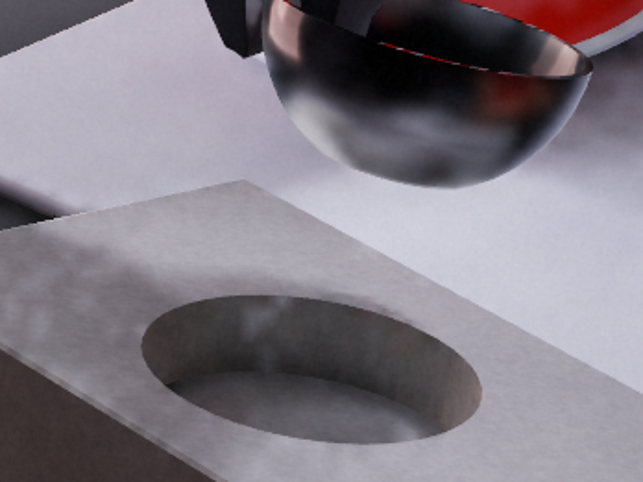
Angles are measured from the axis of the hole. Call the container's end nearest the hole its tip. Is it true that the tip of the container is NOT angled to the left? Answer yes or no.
no
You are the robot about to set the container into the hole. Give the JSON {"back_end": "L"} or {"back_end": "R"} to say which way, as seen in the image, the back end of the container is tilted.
{"back_end": "R"}
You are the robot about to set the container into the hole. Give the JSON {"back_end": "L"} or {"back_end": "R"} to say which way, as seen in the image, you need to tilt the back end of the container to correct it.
{"back_end": "L"}
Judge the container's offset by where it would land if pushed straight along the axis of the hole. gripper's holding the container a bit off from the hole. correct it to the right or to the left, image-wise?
to the left
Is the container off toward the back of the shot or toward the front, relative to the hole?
Toward the back
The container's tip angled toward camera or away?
toward
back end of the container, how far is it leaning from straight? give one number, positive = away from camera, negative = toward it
+8°
